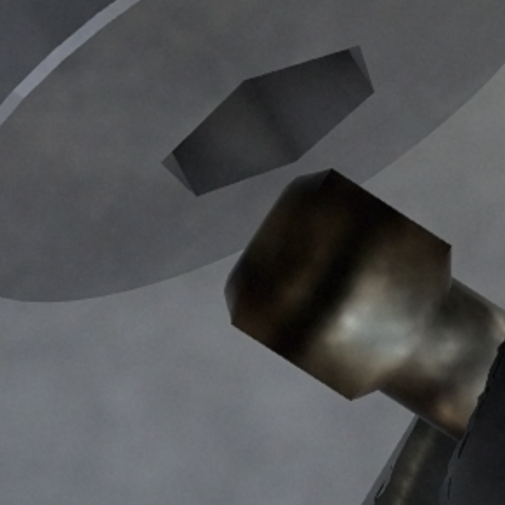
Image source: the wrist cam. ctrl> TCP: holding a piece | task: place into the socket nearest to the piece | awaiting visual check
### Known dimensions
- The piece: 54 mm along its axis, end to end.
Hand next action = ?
Swing the piece's back end 27° left and 19° toward the camera, pivoting on its leading end. Move the piece 5.9 mm right. Then push it straight in.
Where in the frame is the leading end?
[256, 231]
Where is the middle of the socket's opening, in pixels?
[272, 125]
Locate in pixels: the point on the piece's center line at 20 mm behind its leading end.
[446, 354]
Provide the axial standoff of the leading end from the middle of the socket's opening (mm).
7.5 mm
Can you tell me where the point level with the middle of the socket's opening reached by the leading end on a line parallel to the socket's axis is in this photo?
[217, 161]
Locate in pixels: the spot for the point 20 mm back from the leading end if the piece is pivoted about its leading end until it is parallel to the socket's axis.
[369, 432]
